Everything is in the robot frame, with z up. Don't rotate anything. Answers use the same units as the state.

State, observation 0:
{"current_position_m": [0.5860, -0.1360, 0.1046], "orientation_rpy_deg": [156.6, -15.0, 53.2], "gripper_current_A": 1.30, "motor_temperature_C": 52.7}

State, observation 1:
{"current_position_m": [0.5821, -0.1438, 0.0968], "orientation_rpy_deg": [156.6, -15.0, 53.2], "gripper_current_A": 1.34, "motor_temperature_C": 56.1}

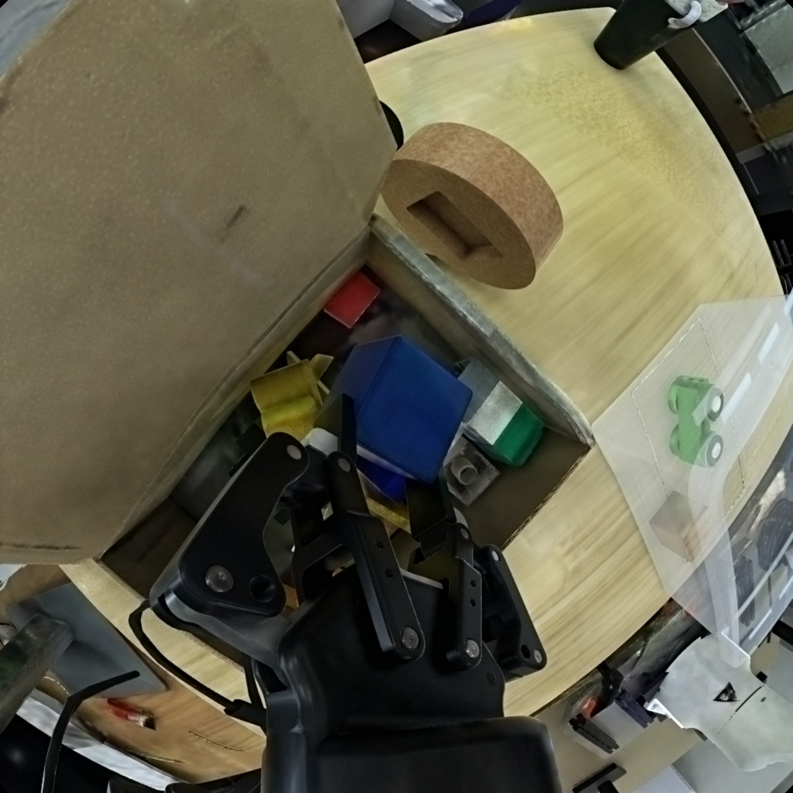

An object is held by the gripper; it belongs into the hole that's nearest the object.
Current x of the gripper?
0.5821
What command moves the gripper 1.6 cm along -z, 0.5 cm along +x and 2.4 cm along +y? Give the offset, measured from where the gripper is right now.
[0.0050, 0.0240, -0.0160]
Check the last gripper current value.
1.34 A
